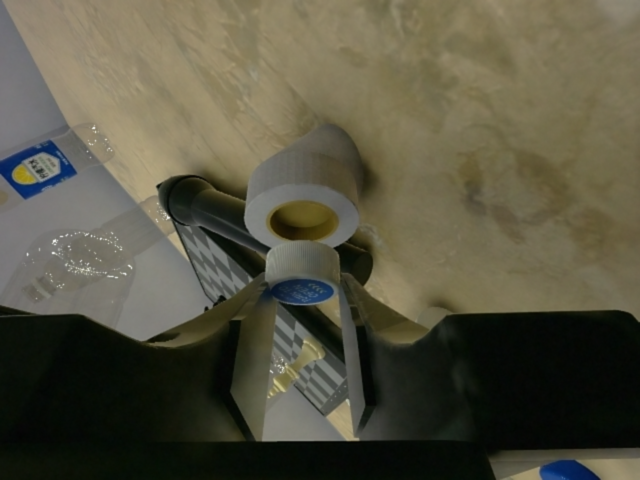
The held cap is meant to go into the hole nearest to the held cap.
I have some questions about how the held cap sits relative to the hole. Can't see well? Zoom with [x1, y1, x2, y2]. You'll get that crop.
[200, 130, 390, 320]
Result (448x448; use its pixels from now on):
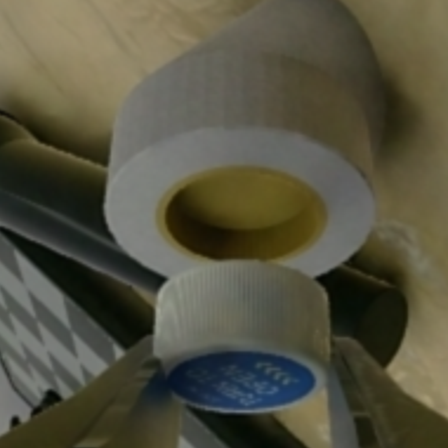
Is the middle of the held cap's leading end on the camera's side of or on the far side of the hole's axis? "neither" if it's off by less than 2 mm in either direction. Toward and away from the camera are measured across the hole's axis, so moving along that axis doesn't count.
camera's side
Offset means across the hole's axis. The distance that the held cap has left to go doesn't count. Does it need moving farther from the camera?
Yes.
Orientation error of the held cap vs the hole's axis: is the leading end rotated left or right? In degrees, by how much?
1.0° right
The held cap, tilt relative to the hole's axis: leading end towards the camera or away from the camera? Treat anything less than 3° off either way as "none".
none
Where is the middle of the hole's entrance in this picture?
(242, 221)
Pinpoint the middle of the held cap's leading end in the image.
(243, 302)
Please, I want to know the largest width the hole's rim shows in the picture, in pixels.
153
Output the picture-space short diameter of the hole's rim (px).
91
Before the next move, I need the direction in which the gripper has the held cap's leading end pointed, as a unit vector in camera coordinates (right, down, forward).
[-0.01, -0.85, 0.53]
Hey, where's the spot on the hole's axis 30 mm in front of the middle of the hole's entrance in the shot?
(242, 353)
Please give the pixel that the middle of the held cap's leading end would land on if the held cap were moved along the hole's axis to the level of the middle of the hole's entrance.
(243, 193)
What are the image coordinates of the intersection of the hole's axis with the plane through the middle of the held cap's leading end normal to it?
(242, 327)
